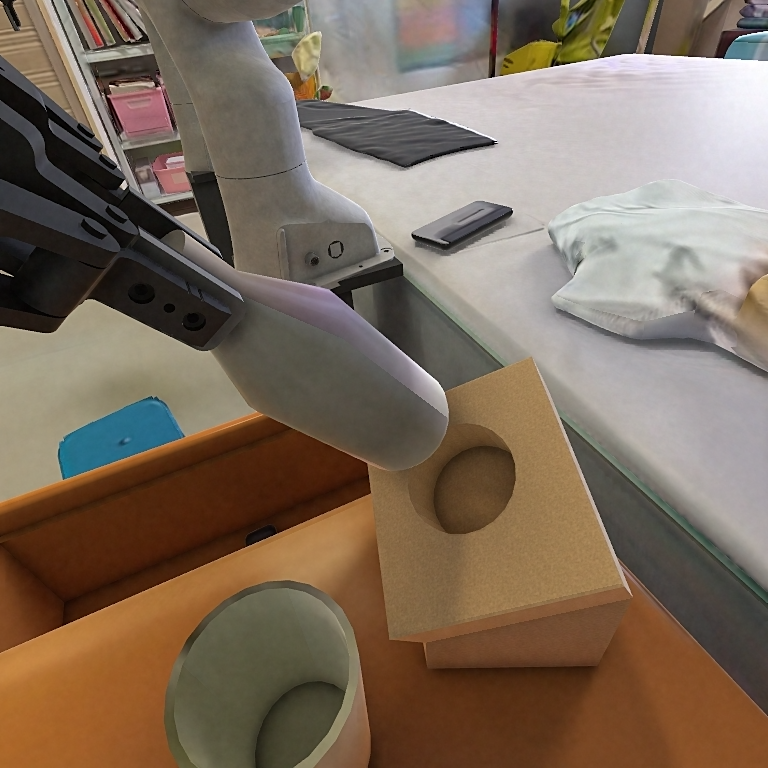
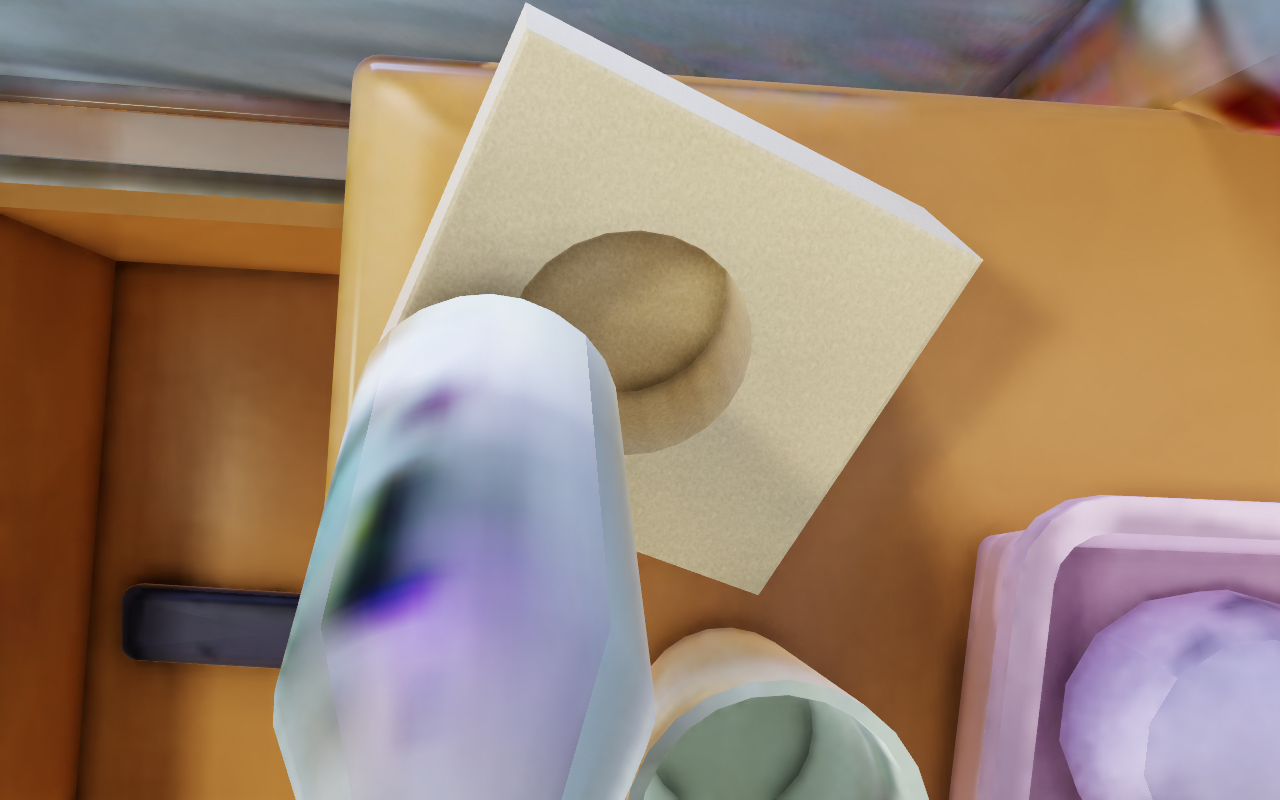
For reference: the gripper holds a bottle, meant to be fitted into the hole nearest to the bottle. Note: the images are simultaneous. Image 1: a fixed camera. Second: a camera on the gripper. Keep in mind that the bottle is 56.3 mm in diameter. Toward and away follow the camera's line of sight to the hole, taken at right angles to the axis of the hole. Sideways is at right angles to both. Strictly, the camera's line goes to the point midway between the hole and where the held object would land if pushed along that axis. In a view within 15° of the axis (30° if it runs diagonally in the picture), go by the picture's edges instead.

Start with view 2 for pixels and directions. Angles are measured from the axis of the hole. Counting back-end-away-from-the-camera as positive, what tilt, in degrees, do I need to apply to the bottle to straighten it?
-5.1 degrees

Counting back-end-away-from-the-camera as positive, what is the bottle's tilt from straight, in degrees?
5.1 degrees

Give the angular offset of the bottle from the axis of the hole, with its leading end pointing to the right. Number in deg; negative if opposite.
1.0

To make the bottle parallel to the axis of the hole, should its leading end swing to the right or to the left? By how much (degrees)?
1.0° left
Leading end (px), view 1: [407, 423]
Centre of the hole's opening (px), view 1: [458, 475]
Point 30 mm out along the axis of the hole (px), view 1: [436, 457]
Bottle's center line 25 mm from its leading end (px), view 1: [381, 407]
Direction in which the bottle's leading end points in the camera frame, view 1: [0.55, 0.39, 0.74]
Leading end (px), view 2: [489, 394]
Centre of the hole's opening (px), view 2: [630, 349]
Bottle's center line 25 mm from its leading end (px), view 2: [485, 459]
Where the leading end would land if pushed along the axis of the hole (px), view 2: [492, 356]
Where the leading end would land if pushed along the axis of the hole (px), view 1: [422, 436]

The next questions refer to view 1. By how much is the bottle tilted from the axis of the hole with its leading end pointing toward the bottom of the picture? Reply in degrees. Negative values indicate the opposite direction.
-5.0

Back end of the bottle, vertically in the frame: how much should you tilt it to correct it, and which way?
5.0°, up
